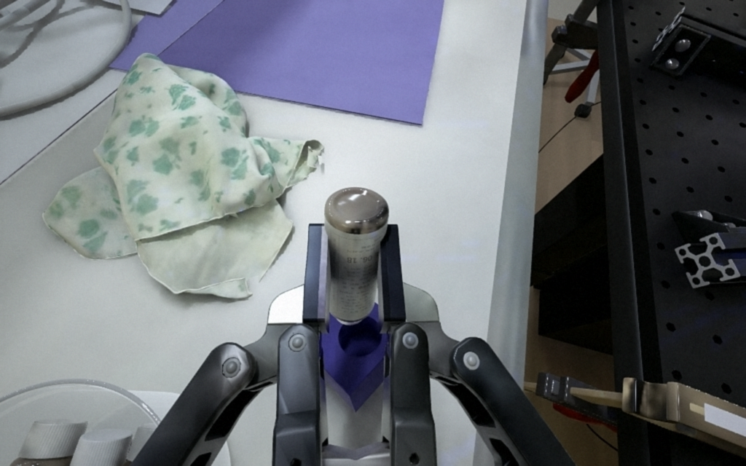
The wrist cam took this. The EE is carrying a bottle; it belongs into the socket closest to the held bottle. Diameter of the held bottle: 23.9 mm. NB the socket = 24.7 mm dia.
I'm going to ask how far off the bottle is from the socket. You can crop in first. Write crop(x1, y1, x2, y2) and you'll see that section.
crop(230, 170, 460, 400)
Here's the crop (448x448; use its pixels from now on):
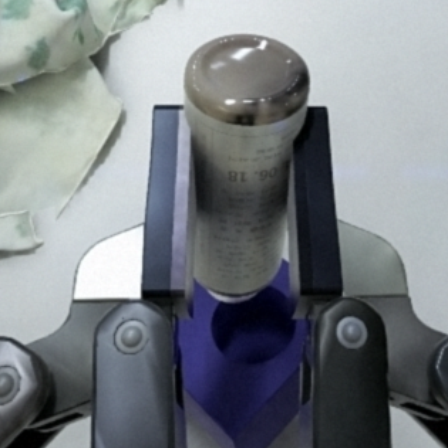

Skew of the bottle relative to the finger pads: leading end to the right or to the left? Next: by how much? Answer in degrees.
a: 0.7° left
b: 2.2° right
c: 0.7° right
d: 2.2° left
d
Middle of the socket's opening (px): [253, 322]
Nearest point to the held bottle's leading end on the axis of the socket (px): [243, 278]
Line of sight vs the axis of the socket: 28.9°

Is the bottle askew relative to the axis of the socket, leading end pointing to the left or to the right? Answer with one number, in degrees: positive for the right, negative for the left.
-9.9

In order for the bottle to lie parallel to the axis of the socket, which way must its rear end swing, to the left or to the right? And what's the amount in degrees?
9.9° left
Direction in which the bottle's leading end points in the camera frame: [-0.09, 0.72, 0.69]
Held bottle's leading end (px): [233, 275]

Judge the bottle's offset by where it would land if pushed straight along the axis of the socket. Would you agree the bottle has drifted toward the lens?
No

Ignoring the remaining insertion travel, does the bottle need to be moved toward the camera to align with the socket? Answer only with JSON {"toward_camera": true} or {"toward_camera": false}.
{"toward_camera": true}

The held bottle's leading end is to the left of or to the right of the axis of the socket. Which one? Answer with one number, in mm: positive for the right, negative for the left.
-2
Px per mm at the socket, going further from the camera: 3.2
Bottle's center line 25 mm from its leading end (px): [237, 216]
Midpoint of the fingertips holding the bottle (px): [241, 126]
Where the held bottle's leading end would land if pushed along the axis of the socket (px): [244, 319]
